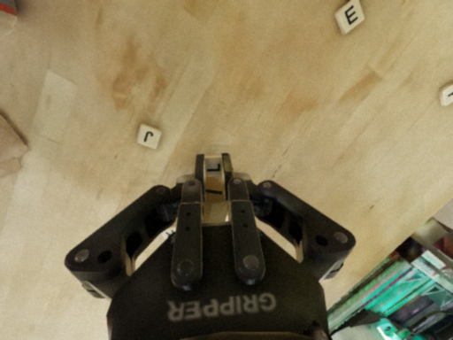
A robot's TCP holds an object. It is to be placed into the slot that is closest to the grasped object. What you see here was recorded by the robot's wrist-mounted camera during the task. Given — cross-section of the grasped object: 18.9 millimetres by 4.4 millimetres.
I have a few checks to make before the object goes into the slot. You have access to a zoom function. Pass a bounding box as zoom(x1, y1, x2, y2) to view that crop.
zoom(150, 160, 250, 260)
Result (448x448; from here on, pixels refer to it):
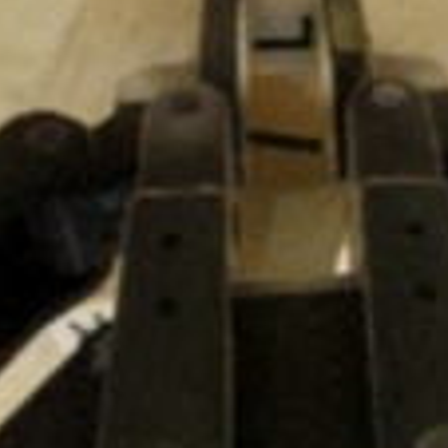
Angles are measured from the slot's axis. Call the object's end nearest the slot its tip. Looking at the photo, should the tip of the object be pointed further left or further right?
It should be pointed further left.
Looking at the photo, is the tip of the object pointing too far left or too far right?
It's pointing too far right.
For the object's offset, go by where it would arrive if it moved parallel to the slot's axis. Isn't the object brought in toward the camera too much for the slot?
No
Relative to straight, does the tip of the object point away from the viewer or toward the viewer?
away
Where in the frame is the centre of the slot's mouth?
(274, 140)
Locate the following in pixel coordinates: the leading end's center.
(285, 69)
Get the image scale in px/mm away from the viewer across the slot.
2.4
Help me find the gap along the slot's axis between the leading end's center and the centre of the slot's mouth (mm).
12.9
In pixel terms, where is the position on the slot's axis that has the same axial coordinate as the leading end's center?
(287, 82)
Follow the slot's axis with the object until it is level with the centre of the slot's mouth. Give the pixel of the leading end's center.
(273, 126)
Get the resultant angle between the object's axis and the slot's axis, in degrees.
15
